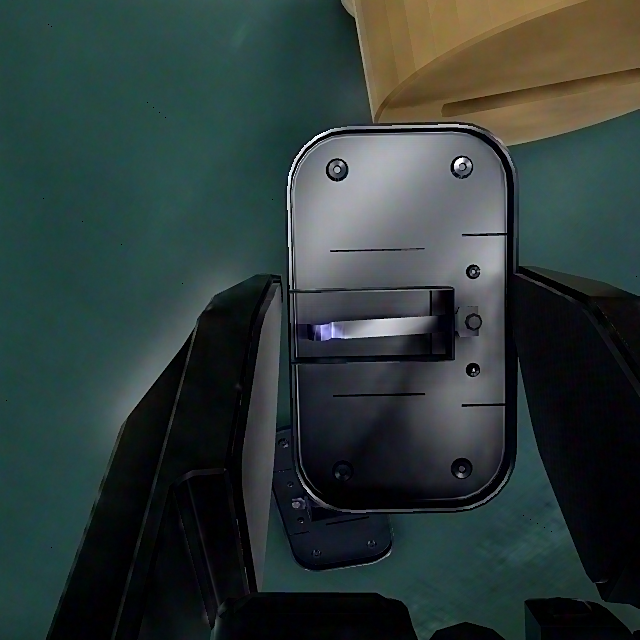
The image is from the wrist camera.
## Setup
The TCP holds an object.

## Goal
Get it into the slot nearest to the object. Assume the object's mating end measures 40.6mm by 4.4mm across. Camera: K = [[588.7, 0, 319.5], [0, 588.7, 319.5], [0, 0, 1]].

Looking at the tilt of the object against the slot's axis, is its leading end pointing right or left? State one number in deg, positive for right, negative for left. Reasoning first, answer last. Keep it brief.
Leading end at (399, 125)
50 mm back along its center line: (402, 406)
If it were straight, that would be at (448, 408)
The difference has a component of 48.0 px left
At about 5.62 px/mm, that's 48.0 / 5.62 = 8.5 mm
Its rear end leans asin(8.5 / 50) = 10° that way, so its leading end points right
=> +10
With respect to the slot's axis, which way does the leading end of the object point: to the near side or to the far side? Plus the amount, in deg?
Near side, 3°
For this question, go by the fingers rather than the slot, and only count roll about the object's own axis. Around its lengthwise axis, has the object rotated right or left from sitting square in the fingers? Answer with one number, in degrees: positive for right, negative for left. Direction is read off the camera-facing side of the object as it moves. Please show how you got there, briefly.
Across its leading end, its midline runs from (314, 127) to (484, 123)
Square in the fingers, that would run from (314, 127) to (485, 122)
So it's rolled about 2° right
=> +2
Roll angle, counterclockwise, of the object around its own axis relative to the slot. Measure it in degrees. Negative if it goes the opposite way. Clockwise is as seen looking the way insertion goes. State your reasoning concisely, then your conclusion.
Across its leading end, its midline runs from (314, 127) to (484, 123)
Matched to the slot, that would run from (314, 128) to (485, 122)
So it's rolled about 2° clockwise
=> -2
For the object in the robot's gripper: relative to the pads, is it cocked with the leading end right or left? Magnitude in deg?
0°
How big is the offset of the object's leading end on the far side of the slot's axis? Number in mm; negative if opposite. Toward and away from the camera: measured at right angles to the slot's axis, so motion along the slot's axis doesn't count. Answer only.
-16.4
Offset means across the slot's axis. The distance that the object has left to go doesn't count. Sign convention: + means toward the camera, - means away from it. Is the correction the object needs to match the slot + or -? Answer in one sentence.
The correction is -.
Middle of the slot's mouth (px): (559, 89)
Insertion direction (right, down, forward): [-0.17, -0.99, 0.02]
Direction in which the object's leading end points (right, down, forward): [-0.02, -1.00, -0.09]
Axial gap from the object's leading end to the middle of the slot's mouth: 3.7 mm
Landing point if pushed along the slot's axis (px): (396, 104)
